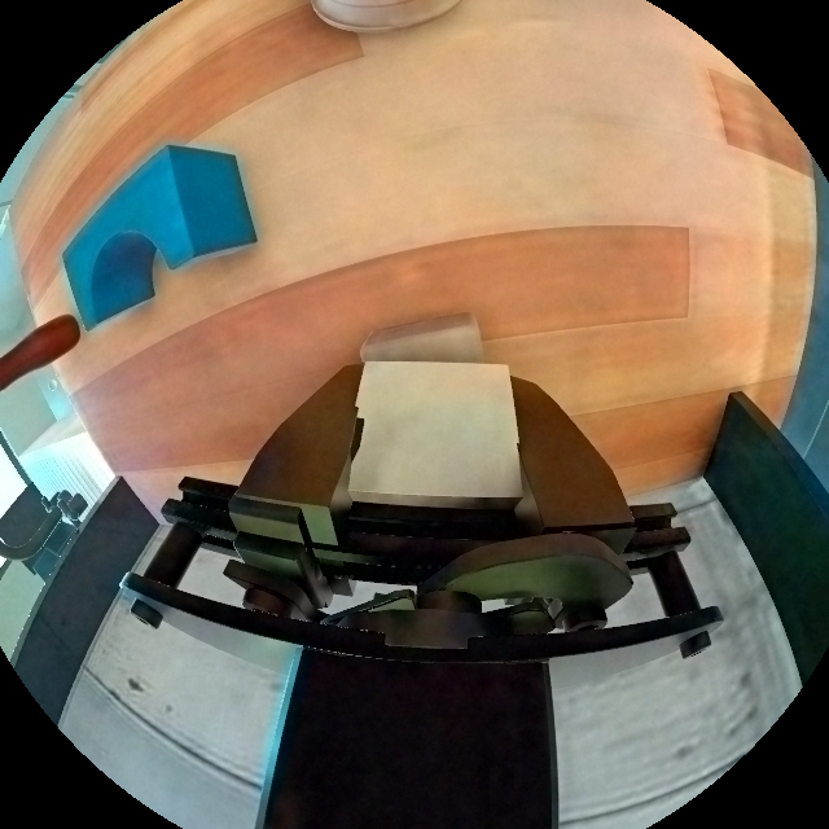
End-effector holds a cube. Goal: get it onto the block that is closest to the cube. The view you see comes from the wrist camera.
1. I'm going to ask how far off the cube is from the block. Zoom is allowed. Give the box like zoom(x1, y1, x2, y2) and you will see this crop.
zoom(320, 280, 620, 580)
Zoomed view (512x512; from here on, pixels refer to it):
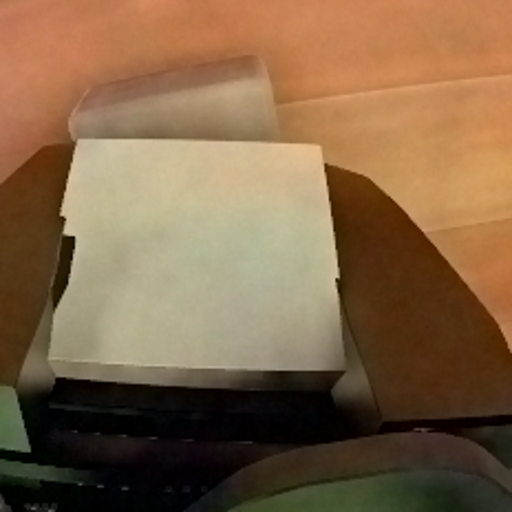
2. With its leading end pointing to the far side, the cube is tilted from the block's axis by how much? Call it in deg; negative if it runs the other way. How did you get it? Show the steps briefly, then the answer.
If it were straight, the cube would be seen about 31° from end-on
It's seen about 52° from end-on
Its back end leans 52 - 31 = 21° to the far side, so its leading end points to the near side
Final answer: -21
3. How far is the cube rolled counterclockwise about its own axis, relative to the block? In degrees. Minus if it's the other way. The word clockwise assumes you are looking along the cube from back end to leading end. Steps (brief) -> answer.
Across its leading end, its midline runs from (93, 210) to (303, 216)
Matched to the block, that would run from (98, 223) to (304, 201)
So it's rolled about 13° clockwise
Final answer: -13
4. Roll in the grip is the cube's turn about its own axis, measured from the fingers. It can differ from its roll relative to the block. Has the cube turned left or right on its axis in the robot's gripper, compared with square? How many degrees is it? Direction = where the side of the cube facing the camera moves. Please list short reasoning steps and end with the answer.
Across its leading end, its midline runs from (93, 210) to (303, 216)
Square in the fingers, that would run from (92, 207) to (302, 218)
So it's rolled about 2° left
Final answer: 2 degrees left
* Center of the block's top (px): (185, 186)
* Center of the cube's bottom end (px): (197, 212)
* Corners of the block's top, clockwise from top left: (61, 116), (271, 75), (296, 250), (116, 276)
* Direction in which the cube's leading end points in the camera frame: [0.07, -0.81, 0.58]
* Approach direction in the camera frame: [0.08, -0.54, 0.84]
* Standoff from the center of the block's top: 7.3 mm
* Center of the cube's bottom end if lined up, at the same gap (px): (183, 210)
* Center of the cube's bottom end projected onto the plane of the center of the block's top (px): (199, 187)
